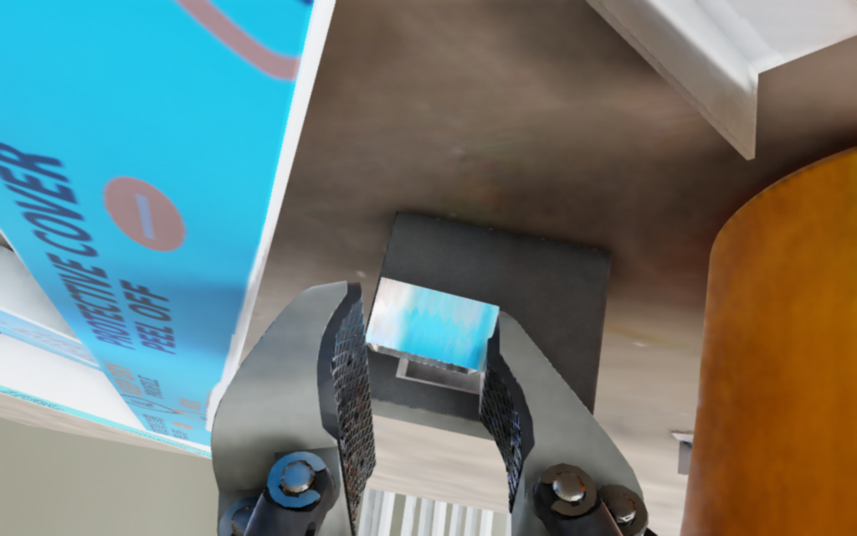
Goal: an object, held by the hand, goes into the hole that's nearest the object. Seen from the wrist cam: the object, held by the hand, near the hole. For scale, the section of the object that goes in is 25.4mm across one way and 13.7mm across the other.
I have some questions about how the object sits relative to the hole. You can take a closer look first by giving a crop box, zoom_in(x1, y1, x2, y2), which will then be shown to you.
zoom_in(250, 160, 560, 470)
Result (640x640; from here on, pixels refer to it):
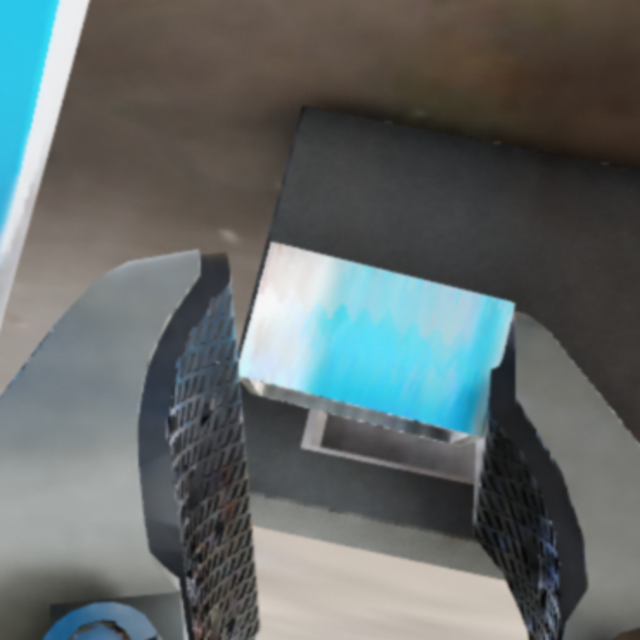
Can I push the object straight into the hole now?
Not yet. Tilt the object's rear end 12° farther from the camera, pivoting on its leading end. Shift the object 7 mm right. Then slide it straight in.
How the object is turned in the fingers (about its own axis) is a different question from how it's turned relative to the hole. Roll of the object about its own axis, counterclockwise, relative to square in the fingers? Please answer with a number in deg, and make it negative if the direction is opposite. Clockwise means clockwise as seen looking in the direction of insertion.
-16
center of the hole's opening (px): x=424, y=410
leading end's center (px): x=369, y=363
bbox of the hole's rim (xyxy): [310, 336, 536, 488]
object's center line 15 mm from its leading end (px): x=371, y=349
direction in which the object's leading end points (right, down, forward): [-0.01, 0.19, 0.98]
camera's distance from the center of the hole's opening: 18.2 cm
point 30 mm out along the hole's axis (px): x=436, y=335
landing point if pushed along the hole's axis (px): x=368, y=403
